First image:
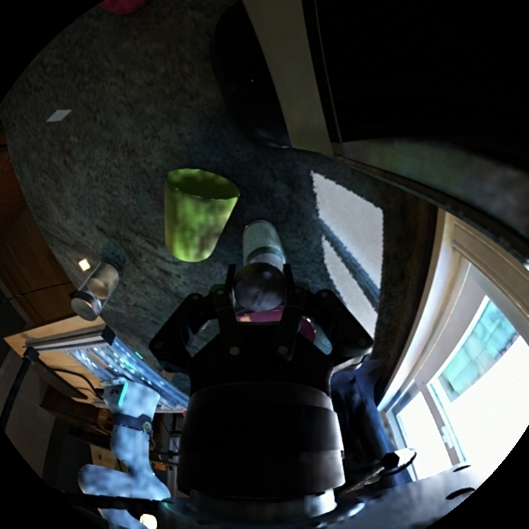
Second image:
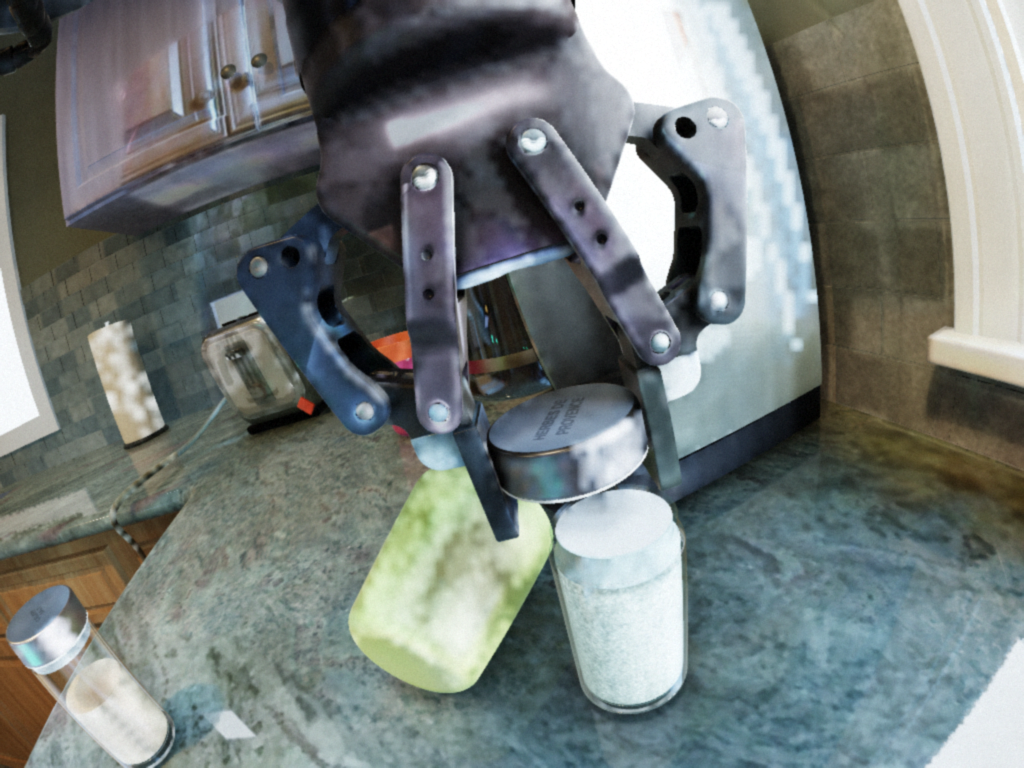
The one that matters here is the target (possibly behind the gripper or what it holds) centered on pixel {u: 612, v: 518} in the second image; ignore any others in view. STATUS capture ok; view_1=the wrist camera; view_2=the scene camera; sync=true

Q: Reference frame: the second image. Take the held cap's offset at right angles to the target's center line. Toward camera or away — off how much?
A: 1 mm away from the camera.
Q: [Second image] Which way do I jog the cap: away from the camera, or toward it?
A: toward
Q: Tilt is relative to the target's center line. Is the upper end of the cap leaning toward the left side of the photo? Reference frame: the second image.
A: Yes
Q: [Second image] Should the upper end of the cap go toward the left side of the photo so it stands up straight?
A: No
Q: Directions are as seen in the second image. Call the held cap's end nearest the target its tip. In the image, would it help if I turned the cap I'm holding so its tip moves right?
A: No
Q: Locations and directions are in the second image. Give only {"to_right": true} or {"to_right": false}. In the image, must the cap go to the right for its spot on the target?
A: {"to_right": true}
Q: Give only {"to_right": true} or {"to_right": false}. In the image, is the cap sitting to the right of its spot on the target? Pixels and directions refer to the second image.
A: {"to_right": false}
